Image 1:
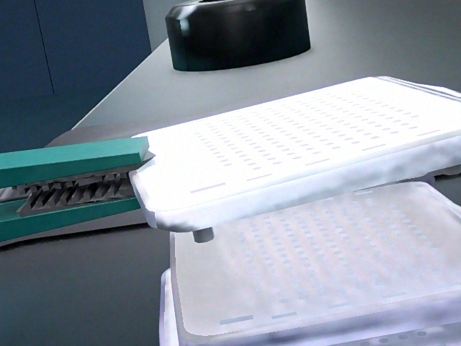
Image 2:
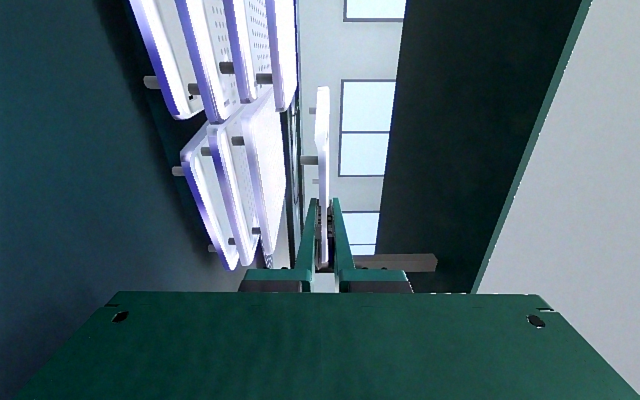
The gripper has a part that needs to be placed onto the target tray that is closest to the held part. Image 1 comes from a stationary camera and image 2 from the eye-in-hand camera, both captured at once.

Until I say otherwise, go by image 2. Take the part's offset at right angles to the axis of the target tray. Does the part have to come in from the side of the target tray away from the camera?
No

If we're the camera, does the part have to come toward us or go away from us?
away from us

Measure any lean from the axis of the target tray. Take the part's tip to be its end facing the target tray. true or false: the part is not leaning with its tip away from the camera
false

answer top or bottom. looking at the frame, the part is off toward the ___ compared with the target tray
bottom
